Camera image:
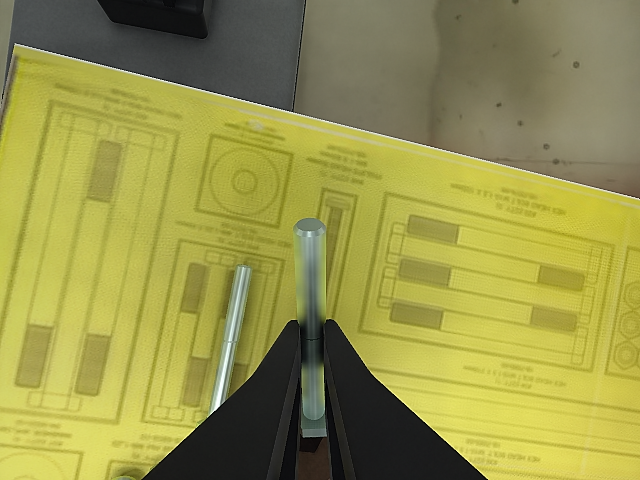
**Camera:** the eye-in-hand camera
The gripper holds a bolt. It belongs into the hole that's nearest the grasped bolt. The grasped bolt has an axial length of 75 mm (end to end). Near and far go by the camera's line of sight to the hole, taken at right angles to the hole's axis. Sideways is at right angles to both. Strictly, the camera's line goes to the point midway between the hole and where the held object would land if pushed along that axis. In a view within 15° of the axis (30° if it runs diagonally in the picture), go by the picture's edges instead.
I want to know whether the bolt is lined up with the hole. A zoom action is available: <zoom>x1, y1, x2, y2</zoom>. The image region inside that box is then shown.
<zoom>200, 240, 440, 480</zoom>
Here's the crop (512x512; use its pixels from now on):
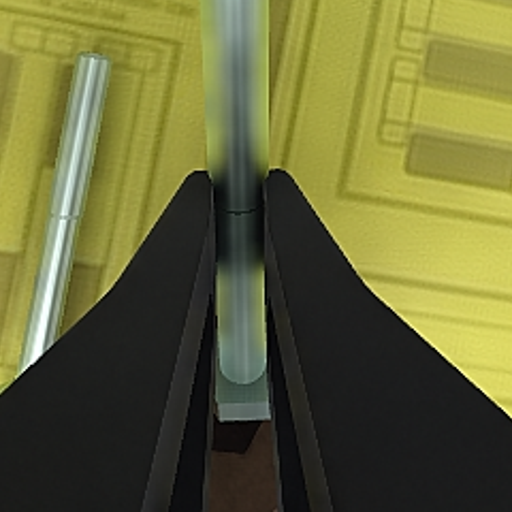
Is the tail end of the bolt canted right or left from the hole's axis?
Left
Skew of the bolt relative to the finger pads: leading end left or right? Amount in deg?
0°
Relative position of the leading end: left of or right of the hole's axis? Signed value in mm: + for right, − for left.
1.9
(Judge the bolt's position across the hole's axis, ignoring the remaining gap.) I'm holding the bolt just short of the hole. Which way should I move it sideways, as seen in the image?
Left.
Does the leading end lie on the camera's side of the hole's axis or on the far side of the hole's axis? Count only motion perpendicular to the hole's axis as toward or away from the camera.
Camera's side
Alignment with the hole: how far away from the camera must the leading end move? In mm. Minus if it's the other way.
1.3
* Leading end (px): (243, 382)
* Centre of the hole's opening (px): (219, 407)
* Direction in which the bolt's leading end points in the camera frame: [0.01, 0.83, 0.55]
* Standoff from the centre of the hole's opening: 10.7 mm
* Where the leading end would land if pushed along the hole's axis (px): (226, 420)
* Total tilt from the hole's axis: 15°
